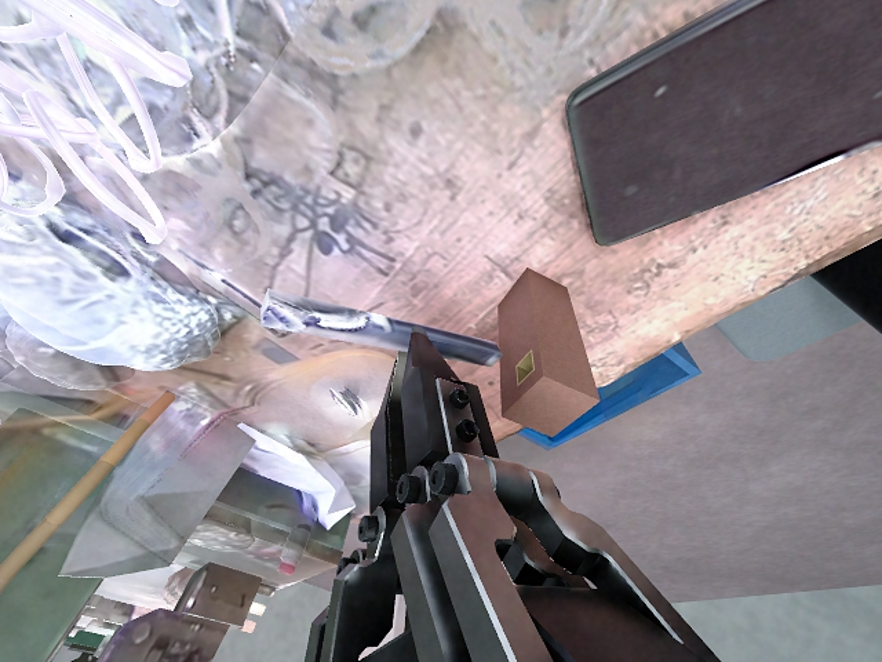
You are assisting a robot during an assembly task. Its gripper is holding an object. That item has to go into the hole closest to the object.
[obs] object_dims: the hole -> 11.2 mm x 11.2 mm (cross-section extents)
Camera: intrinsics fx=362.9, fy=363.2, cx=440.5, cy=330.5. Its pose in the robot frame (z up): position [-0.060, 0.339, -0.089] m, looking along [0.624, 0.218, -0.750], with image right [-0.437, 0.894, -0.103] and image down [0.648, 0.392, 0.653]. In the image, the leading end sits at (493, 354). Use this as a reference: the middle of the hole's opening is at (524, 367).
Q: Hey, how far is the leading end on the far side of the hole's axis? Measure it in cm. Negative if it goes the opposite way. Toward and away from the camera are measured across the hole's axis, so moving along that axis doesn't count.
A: 0.01
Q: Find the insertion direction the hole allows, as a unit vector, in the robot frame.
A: [0.00, 1.00, 0.00]
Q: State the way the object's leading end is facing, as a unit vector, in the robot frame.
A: [0.14, 0.91, -0.40]
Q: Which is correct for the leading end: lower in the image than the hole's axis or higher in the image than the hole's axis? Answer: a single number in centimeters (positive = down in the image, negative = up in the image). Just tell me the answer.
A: 0.02
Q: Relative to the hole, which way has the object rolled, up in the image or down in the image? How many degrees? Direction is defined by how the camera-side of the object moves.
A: Can't tell exactly from this view: somewhere between 26 degrees up and 10 degrees down. A closer look or another angle would help.
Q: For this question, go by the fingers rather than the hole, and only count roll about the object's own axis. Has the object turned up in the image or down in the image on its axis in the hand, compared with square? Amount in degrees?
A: Hard to tell from this view: somewhere between 19 degrees up and 17 degrees down. A closer look or another angle would help.
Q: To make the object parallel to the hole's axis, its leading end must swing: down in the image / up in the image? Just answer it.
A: Down
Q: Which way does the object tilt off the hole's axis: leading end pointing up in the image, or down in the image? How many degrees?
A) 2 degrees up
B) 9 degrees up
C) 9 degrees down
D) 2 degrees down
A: B
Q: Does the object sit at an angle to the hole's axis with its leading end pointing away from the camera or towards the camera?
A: Away
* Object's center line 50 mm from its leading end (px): (396, 334)
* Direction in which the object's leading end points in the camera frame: [0.79, 0.18, 0.58]
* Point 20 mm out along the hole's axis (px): (486, 350)
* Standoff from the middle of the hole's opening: 1.62 cm
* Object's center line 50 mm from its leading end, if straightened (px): (390, 309)
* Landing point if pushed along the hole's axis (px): (524, 368)
